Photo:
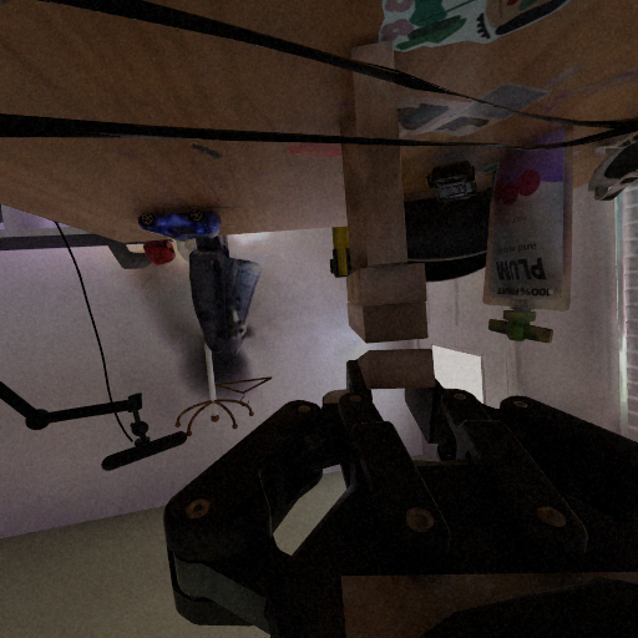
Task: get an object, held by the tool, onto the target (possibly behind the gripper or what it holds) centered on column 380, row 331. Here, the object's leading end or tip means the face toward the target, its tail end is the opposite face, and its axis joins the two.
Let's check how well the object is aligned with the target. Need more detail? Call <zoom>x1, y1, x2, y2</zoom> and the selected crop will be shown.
<zoom>320, 310, 490, 480</zoom>
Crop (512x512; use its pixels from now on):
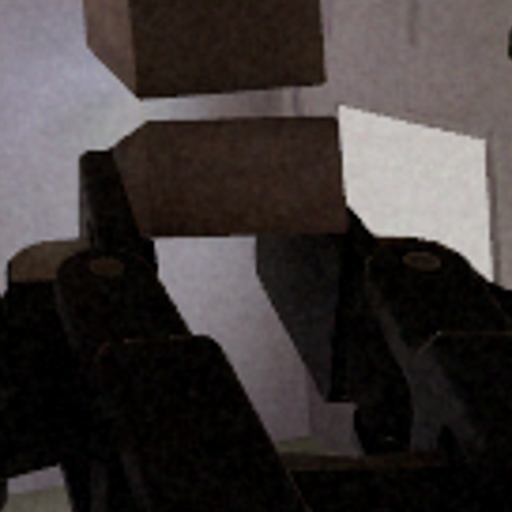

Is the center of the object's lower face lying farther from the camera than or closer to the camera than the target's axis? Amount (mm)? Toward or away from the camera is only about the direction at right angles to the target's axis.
Hard to tell from this view: probably between 21.0 mm closer and 0.0 mm. A closer look or another angle would help.

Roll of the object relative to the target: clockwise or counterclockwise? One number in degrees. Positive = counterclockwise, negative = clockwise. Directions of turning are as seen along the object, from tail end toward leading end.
-1

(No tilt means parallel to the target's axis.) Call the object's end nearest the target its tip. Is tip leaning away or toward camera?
away
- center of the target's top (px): (180, 63)
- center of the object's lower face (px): (185, 143)
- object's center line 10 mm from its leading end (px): (189, 206)
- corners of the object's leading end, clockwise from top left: (86, 162), (143, 120), (339, 114), (212, 158)
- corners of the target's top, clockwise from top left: (83, 48), (210, 37), (332, 86), (133, 104)
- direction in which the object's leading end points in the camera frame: [-0.03, -0.98, 0.20]
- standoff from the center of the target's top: 12.2 mm
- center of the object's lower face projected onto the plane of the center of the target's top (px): (180, 68)
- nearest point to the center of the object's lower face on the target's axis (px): (186, 136)
